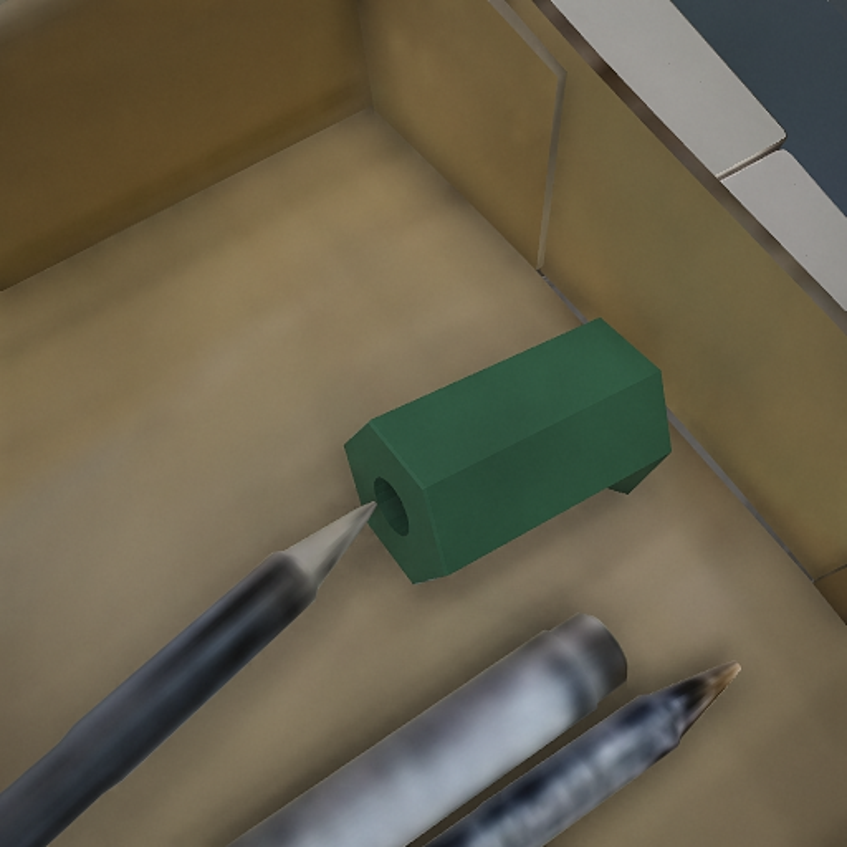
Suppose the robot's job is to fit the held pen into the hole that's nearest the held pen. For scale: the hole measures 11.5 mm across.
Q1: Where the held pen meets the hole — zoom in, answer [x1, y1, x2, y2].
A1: [190, 400, 490, 700]
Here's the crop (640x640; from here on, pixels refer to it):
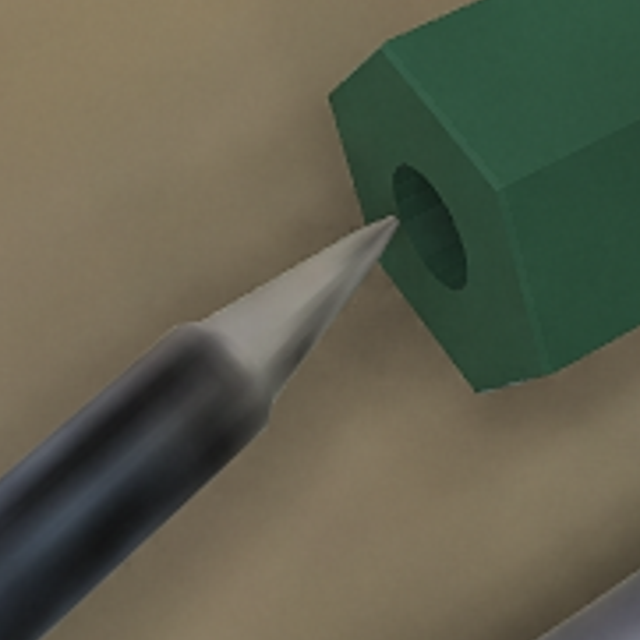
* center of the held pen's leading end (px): (394, 220)
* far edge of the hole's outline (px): (408, 237)
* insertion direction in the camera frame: [0.83, -0.38, 0.41]
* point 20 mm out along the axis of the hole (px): (216, 334)

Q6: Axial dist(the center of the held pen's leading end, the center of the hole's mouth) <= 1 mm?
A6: yes
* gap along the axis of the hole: 0.9 mm
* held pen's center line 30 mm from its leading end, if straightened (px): (70, 380)
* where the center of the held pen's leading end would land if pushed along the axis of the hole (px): (403, 215)

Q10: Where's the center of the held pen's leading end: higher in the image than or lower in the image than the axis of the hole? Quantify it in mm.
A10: higher, 1.9 mm

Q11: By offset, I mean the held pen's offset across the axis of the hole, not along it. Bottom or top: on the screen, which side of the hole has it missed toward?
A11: top

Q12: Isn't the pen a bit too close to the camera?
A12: No

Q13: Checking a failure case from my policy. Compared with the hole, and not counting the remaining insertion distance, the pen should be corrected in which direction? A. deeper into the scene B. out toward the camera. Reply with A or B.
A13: B

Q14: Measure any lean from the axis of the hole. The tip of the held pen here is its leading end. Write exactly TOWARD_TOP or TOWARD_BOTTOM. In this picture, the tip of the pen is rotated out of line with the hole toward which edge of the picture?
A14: TOWARD_TOP

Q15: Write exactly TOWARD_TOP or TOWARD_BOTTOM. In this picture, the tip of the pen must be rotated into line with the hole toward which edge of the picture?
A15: TOWARD_BOTTOM

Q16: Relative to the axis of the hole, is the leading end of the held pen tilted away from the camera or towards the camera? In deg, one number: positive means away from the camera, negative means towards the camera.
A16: 7
